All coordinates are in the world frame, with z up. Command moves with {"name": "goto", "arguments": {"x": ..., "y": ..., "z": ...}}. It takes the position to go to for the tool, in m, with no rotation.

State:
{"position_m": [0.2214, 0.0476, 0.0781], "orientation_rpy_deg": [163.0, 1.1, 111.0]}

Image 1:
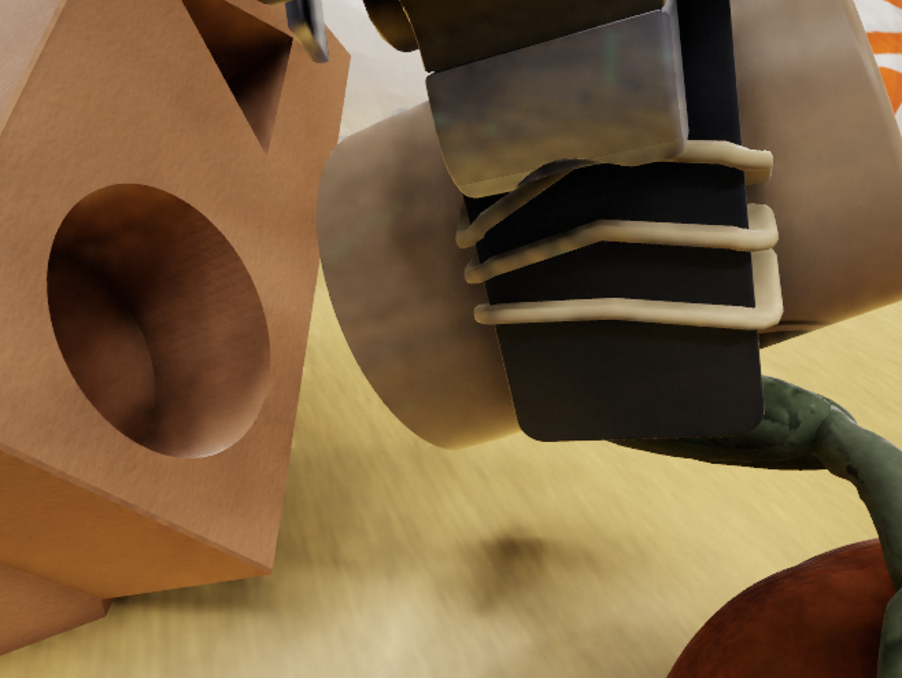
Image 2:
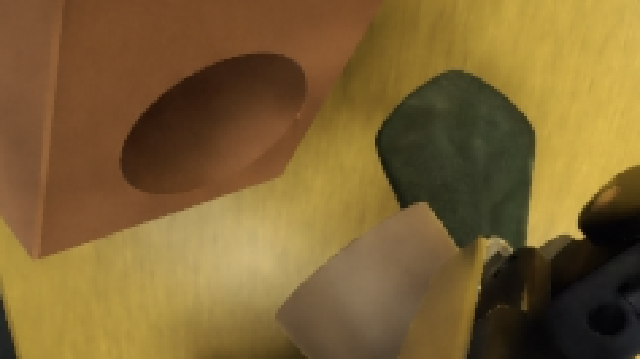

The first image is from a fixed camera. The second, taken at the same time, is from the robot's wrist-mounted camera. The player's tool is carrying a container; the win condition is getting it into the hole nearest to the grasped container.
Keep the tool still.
{"name": "goto", "arguments": {"x": 0.2214, "y": 0.0476, "z": 0.0781}}
